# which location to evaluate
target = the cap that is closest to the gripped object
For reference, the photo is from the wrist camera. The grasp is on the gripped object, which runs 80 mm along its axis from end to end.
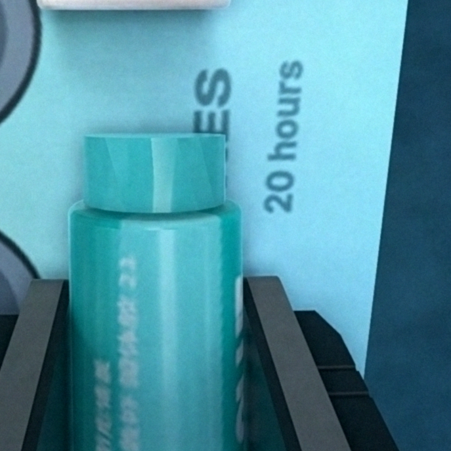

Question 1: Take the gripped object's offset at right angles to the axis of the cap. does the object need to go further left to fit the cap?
yes
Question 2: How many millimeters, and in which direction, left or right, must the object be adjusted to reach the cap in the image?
2.7 mm, left
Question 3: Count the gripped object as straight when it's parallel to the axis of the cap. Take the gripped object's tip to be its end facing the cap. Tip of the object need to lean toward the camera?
Yes
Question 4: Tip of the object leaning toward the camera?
No
